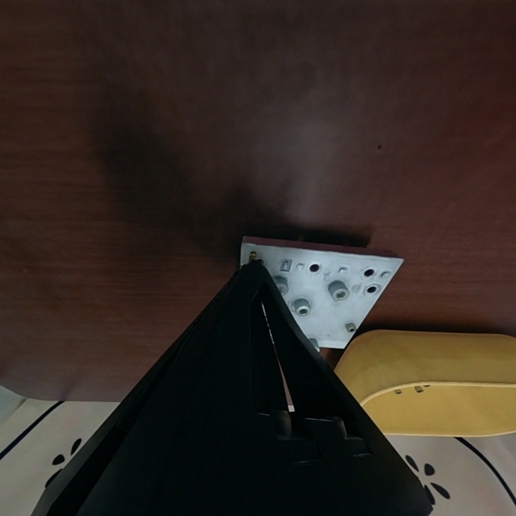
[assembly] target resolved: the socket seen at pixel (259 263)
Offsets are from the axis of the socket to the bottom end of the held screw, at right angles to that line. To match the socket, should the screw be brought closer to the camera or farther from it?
Farther

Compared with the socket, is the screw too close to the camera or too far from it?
Too close

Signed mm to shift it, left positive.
-4.5 mm

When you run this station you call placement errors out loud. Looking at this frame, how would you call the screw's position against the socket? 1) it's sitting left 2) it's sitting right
1
